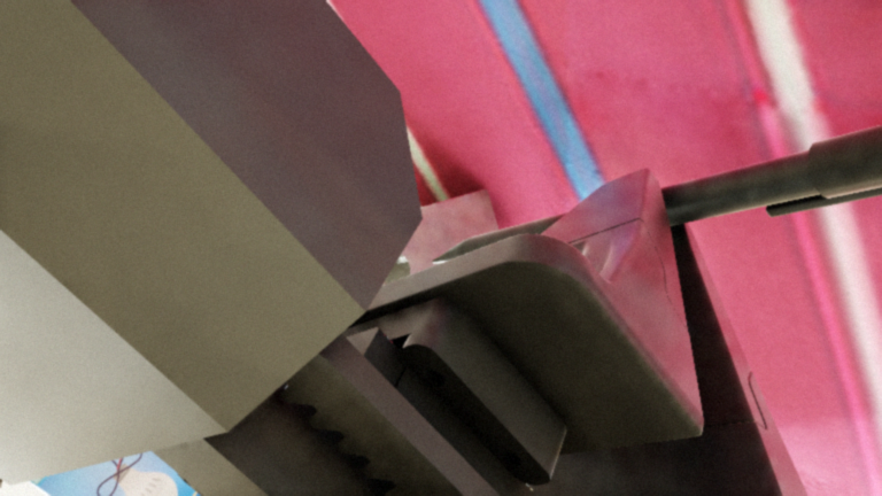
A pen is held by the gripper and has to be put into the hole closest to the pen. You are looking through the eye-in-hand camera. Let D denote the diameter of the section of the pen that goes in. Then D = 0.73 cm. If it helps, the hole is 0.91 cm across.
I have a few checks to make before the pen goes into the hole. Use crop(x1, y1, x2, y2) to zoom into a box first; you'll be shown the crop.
crop(330, 200, 480, 350)
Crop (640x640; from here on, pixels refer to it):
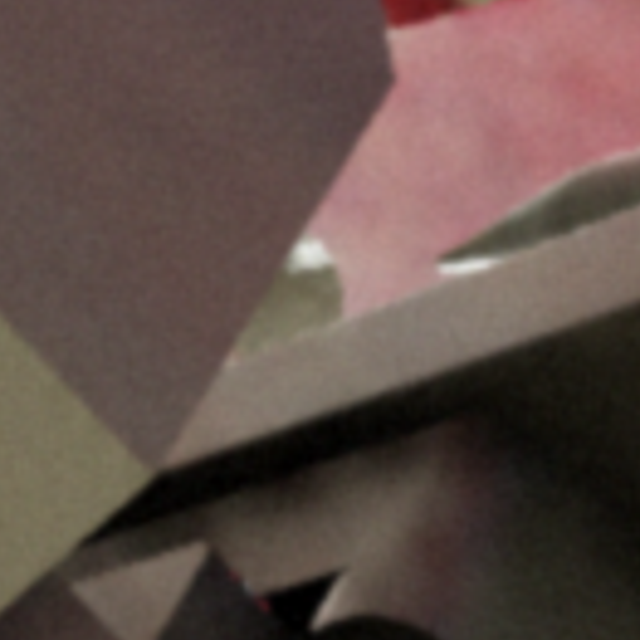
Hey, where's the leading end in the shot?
(440,264)
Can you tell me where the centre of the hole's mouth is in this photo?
(279,297)
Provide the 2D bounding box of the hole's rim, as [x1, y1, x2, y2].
[214, 223, 343, 371]
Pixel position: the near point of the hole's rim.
(215,310)
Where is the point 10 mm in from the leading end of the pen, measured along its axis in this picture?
(548,239)
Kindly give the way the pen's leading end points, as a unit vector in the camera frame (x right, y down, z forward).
[-0.62, 0.16, 0.77]
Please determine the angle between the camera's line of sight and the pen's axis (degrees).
39.3 deg
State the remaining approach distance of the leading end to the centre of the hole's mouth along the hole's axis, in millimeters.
13.4 mm
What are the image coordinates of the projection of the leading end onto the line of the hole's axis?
(392,273)
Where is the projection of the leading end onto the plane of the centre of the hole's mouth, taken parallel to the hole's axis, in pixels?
(326,288)
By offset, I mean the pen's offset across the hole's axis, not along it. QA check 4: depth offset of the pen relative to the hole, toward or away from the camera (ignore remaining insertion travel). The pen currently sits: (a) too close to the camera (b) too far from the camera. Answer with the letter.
b
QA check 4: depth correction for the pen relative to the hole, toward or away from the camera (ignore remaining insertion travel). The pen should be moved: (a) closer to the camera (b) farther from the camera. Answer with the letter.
a
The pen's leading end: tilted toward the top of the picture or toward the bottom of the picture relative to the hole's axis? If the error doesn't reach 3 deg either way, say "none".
none
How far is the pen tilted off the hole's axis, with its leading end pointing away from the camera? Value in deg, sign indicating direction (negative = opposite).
-6.4
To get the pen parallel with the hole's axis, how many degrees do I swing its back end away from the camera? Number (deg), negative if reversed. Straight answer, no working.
-6.4
